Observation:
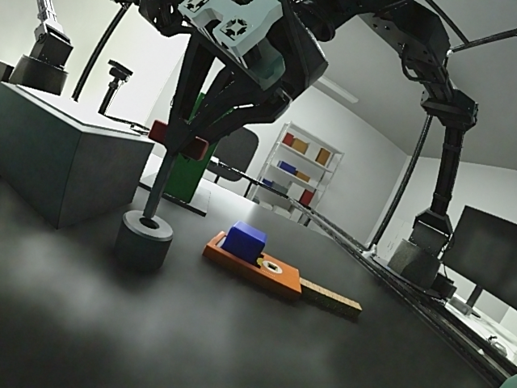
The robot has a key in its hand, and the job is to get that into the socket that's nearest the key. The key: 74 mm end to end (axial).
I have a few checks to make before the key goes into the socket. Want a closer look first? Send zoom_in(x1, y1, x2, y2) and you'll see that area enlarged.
zoom_in(80, 160, 180, 260)
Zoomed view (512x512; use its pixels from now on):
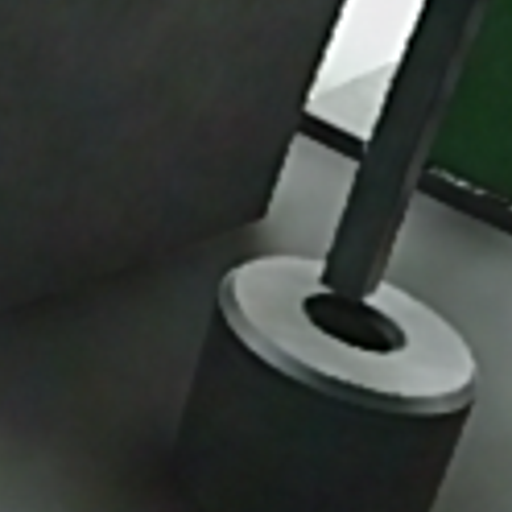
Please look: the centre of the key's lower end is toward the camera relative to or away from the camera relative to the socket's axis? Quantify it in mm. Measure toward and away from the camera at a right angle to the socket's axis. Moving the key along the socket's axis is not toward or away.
Away, 7.2 mm
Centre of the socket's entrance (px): [355, 322]
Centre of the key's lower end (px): [347, 288]
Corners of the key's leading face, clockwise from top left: [315, 283], [336, 272], [377, 293], [358, 306]
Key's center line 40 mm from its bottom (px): [433, 57]
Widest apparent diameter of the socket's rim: 105 px
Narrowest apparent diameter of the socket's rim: 43 px
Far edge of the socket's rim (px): [361, 303]
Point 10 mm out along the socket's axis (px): [376, 266]
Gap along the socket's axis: 1.7 mm
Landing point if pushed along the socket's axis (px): [343, 298]
